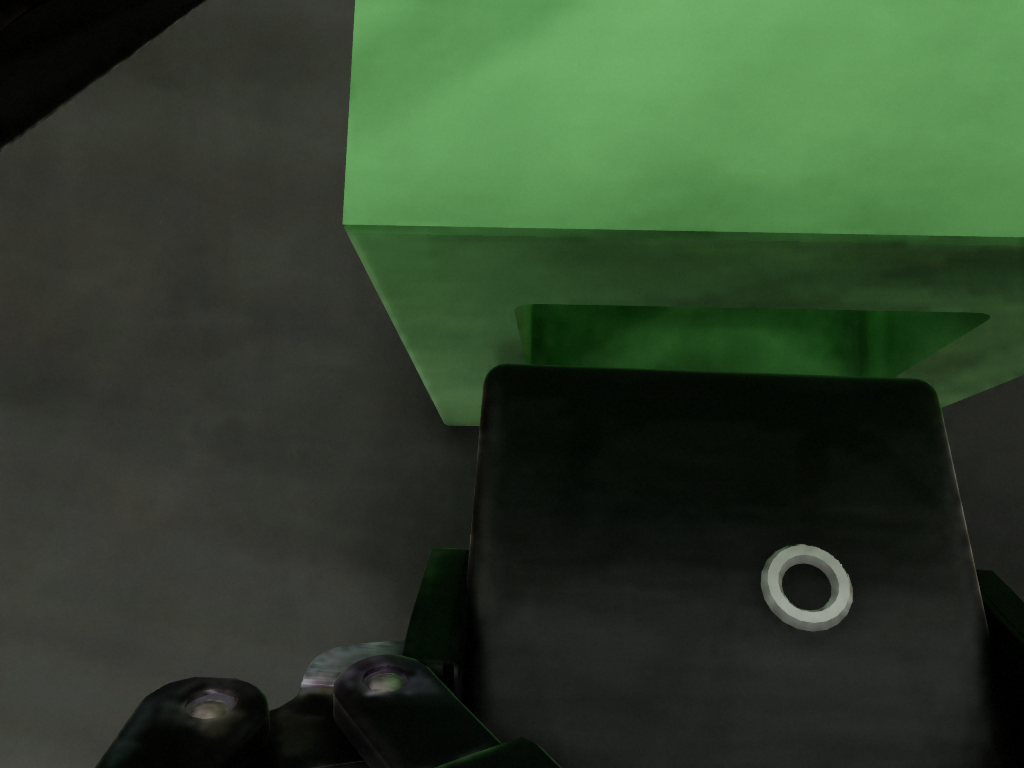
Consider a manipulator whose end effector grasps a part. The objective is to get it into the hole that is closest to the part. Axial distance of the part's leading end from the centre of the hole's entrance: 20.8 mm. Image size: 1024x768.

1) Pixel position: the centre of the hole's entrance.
(720, 358)

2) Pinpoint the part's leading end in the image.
(688, 469)

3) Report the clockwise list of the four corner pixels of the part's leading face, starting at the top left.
(491, 356), (951, 373), (834, 553), (495, 539)

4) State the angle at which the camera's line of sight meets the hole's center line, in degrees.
78°

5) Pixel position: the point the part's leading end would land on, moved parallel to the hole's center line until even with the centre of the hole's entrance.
(687, 363)

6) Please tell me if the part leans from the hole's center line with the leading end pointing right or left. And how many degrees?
Left, 3°

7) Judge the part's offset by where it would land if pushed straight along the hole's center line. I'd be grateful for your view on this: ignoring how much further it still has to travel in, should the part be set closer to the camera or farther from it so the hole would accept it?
closer

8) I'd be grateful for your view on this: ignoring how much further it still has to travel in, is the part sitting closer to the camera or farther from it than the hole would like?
farther

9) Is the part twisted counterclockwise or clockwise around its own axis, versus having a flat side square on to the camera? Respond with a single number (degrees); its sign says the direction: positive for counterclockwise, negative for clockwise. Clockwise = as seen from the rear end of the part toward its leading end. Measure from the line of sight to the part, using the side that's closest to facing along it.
-10

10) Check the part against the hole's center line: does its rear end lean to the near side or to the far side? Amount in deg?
Near side, 23°

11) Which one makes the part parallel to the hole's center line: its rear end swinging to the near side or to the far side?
Far side

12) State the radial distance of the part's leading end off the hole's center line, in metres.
0.008 m
